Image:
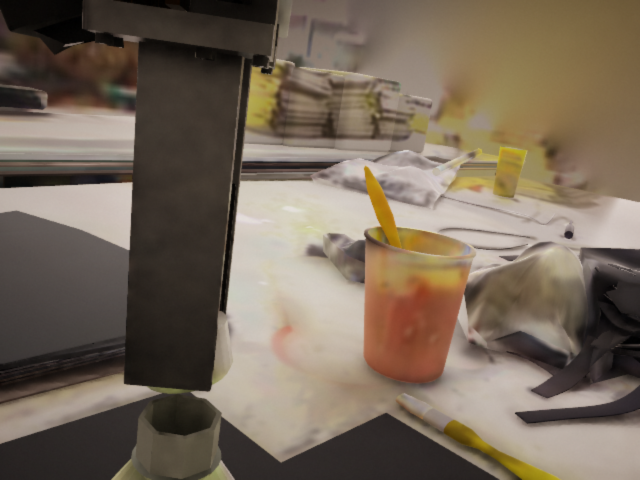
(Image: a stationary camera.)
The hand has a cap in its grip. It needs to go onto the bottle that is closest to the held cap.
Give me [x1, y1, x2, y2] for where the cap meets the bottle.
[90, 290, 250, 450]
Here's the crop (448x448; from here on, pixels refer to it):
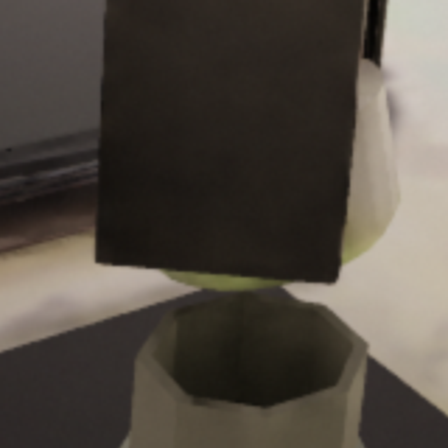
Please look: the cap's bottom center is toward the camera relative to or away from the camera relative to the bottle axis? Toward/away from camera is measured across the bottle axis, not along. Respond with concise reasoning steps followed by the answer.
Bottom at [272, 231], bottle at [256, 350]
Gap along the axis ≈ 6.0 mm
Pushed straight on, it lands at [267, 279]
Its miss has a component of 71.2 px away from the camera
Scale that way ≈ 4.94 px/mm
Offset = 71.2 / 4.94 = 14.4 mm
Answer: Away
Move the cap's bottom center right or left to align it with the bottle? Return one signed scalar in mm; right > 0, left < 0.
-0.4
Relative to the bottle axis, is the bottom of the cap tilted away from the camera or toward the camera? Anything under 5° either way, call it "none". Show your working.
If it were straight, the cap would be seen about 62° from end-on
It's seen about 65° from end-on
Its back end leans 65 - 62 = 3° away from the camera, so its bottom points toward the camera
Answer: none
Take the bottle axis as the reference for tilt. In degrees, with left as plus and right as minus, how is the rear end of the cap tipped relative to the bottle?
+12°
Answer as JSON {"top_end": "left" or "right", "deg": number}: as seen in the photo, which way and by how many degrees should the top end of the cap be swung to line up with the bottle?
{"top_end": "right", "deg": 12}
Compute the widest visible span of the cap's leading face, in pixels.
259 px
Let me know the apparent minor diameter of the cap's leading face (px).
110 px
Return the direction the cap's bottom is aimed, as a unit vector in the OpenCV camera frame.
[0.06, 0.97, 0.24]
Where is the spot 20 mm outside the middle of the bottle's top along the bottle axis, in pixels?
[273, 174]
